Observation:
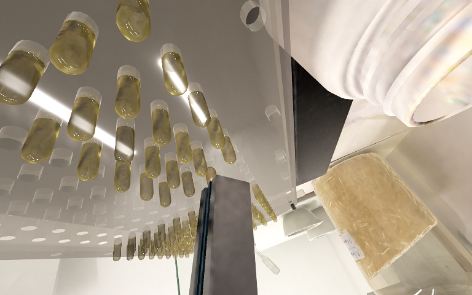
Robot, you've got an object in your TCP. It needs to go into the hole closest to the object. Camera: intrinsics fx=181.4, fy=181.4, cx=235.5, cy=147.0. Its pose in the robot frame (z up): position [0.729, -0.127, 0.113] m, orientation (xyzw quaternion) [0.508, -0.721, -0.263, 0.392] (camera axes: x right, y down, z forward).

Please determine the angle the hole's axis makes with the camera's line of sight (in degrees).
59°
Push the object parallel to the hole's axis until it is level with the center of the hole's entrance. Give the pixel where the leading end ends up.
(207, 160)
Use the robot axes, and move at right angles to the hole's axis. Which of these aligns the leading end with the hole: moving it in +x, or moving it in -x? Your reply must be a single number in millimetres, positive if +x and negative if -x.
-4.0
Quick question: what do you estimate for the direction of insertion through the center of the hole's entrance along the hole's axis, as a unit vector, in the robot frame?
[0.00, 0.00, -1.00]
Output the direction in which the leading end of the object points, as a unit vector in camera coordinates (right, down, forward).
[-0.29, -0.83, 0.48]
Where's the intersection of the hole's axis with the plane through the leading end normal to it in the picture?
(211, 170)
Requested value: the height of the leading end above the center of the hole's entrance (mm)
4.4 mm
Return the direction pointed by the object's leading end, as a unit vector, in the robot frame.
[0.08, -0.03, -1.00]
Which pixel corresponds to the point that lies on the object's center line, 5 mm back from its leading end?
(211, 175)
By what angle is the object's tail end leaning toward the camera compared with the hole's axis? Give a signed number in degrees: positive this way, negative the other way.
-5
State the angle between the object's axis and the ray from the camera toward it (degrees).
65°
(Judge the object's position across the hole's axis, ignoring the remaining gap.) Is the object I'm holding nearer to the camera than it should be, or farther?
It's nearer than it should be.
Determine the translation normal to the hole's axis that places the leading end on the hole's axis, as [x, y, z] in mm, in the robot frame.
[-4.0, 0.0, 0.0]
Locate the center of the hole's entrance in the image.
(209, 164)
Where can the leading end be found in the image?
(209, 167)
